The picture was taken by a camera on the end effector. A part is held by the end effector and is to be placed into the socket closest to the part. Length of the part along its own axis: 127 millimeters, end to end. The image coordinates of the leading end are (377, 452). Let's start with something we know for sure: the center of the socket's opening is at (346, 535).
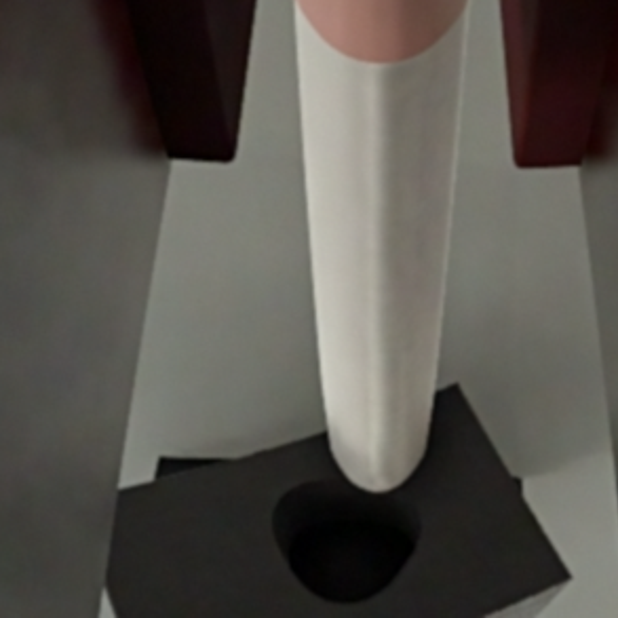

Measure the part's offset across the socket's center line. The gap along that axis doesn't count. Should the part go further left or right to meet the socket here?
left

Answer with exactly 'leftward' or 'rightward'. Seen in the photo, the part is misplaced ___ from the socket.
rightward

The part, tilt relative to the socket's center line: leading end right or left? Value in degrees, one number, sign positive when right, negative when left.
0

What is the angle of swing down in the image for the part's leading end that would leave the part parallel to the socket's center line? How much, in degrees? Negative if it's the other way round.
-9

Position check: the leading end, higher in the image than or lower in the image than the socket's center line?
Higher

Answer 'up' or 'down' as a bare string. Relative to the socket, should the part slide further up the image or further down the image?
down

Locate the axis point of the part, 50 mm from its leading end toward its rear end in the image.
(379, 251)

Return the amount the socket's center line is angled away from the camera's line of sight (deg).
12 degrees

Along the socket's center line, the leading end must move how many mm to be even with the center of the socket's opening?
Unclear when looking along the axis: roughly 0 to 5 mm. A look from the side would help.

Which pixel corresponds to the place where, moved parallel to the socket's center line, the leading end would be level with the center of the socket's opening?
(378, 454)

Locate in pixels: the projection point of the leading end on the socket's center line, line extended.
(345, 533)
